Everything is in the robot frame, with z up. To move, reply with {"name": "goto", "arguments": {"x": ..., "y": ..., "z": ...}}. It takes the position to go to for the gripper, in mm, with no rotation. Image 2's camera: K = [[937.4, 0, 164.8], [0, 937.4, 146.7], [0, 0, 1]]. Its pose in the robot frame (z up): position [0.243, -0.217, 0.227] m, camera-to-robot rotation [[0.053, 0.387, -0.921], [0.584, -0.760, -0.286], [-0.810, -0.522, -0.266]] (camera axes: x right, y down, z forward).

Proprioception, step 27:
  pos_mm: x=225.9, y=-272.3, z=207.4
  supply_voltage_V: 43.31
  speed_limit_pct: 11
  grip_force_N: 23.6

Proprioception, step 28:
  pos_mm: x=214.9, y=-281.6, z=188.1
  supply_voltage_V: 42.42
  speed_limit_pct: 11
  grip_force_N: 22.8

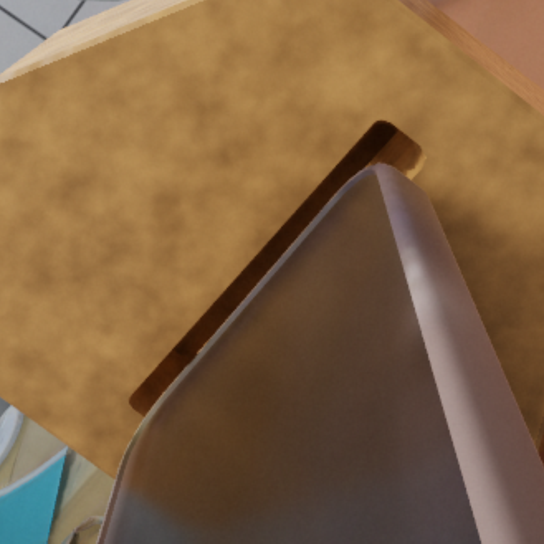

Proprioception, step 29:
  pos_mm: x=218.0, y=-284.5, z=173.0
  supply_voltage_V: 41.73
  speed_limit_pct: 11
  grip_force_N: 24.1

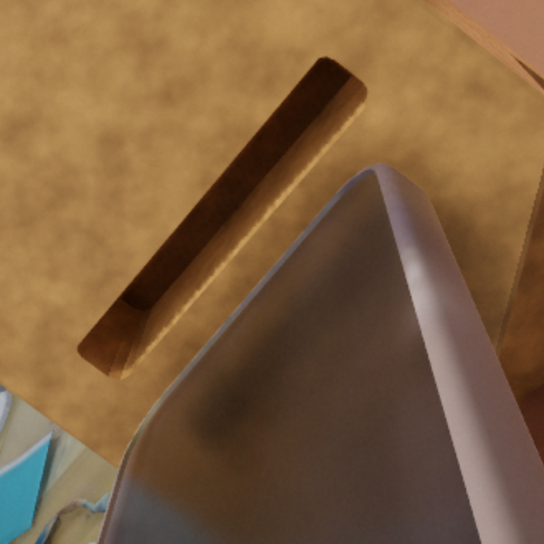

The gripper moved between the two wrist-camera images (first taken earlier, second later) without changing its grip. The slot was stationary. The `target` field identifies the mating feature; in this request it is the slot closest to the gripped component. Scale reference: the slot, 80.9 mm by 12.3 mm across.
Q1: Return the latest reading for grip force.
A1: 24.1 N
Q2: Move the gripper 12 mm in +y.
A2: {"name": "goto", "arguments": {"x": 218.0, "y": -272.5, "z": 173.0}}
